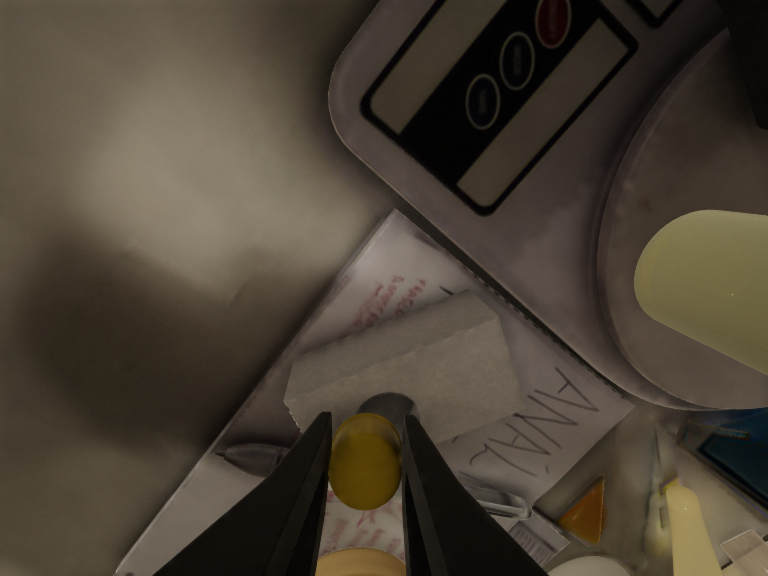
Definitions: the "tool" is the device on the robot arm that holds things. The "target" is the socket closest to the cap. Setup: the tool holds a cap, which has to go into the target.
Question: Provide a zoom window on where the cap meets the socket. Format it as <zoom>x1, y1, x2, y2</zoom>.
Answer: <zoom>250, 340, 470, 560</zoom>
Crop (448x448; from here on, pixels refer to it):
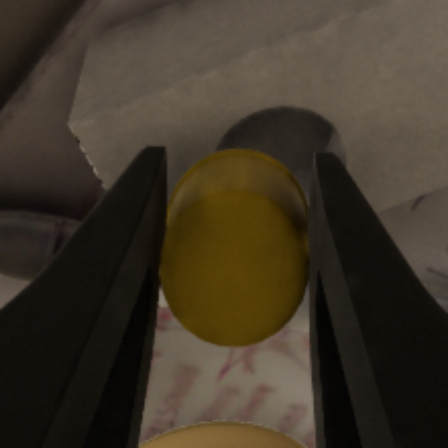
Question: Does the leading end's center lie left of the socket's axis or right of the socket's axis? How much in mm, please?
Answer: left, 7.9 mm
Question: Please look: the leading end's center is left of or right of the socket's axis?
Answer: left
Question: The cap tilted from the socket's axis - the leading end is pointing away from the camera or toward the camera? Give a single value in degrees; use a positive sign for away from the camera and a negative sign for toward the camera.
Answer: 25
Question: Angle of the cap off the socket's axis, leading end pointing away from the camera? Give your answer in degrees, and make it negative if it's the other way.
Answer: 25
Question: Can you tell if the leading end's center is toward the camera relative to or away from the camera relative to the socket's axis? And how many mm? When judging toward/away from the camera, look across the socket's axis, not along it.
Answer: toward, 1.8 mm
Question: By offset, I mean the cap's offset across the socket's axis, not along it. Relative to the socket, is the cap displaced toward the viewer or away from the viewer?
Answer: Toward the viewer
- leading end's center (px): (238, 222)
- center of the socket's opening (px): (280, 165)
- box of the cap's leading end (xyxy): [165, 147, 309, 298]
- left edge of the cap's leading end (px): (166, 233)
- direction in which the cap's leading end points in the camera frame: [-0.02, 0.12, 0.99]
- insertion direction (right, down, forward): [-0.11, -0.30, 0.95]
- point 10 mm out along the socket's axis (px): (287, 206)
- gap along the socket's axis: 13.6 mm
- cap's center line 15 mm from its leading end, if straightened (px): (245, 303)
